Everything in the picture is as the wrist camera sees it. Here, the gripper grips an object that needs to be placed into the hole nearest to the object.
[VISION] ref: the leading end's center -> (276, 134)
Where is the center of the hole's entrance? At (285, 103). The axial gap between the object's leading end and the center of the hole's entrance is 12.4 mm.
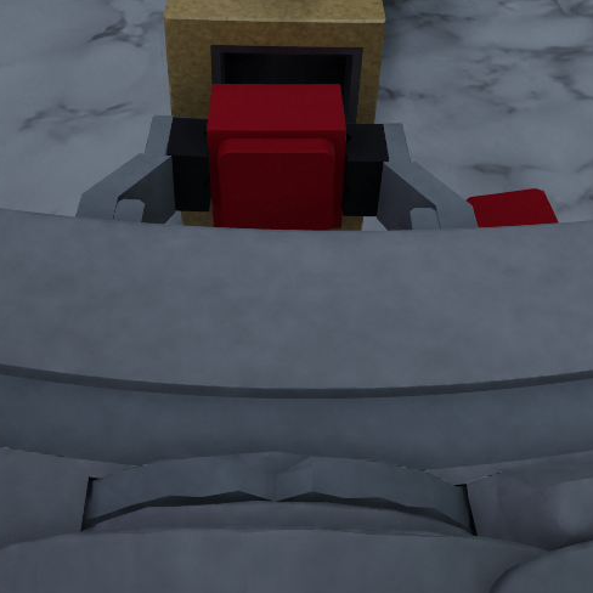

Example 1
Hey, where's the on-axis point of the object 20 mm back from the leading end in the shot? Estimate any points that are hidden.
(277, 184)
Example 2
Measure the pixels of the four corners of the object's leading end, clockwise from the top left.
(212, 83), (340, 83), (336, 179), (217, 179)
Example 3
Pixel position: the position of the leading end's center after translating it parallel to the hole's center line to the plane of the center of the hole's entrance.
(276, 102)
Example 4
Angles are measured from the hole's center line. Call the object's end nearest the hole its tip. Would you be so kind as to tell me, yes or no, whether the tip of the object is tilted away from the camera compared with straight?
Yes
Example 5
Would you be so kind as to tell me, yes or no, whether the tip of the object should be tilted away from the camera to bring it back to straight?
No
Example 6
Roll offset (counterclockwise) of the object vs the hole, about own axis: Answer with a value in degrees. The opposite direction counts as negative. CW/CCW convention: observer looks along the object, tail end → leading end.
1.0
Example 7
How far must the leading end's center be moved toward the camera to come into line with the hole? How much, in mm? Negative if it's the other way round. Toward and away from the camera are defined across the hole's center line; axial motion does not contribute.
-0.3
